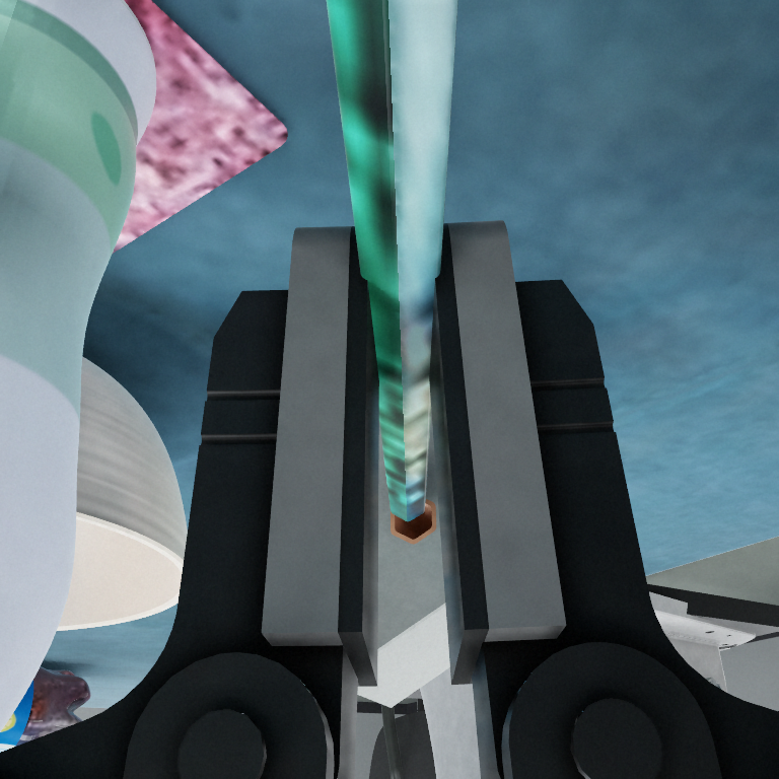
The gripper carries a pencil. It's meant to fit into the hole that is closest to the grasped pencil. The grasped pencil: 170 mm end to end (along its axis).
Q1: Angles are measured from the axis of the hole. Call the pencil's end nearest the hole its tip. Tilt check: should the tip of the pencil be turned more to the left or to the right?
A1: right
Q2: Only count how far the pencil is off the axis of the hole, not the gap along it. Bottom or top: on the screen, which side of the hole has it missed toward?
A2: top
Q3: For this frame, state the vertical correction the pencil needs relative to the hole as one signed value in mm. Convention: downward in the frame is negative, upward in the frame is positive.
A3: -2.0 mm
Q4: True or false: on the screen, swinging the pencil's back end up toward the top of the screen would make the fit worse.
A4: False
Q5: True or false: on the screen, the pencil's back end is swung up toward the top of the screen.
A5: False
